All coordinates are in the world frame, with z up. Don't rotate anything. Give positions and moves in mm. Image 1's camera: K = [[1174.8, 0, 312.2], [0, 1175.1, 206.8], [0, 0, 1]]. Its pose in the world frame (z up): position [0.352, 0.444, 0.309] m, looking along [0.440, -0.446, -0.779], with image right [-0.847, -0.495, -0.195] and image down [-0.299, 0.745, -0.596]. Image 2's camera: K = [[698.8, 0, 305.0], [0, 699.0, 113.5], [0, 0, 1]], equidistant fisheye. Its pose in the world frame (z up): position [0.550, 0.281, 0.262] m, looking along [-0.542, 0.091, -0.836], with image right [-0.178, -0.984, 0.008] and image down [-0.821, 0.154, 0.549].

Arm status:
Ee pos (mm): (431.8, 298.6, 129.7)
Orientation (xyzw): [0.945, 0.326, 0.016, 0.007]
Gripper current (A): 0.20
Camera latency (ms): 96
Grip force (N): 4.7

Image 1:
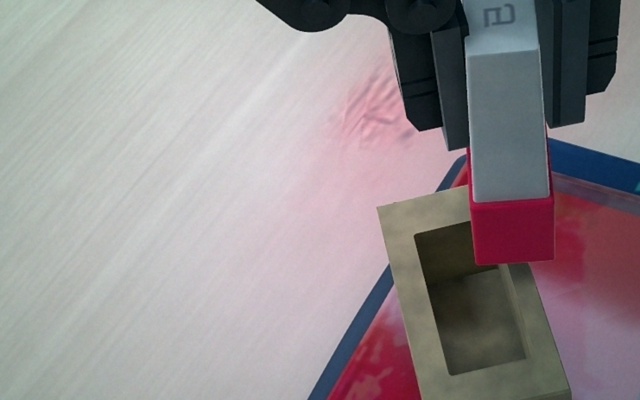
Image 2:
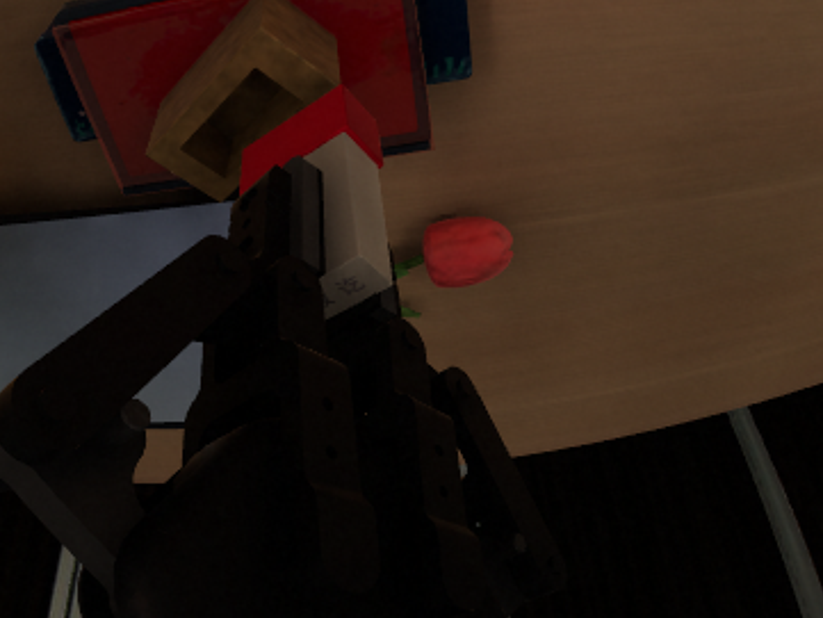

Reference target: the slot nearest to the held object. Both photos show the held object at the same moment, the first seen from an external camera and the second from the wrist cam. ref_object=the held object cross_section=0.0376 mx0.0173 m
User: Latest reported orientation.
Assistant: [0.945, 0.326, 0.016, 0.007]
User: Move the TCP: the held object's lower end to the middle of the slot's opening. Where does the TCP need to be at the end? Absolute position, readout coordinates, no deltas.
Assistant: (432.2, 320.1, 119.7)
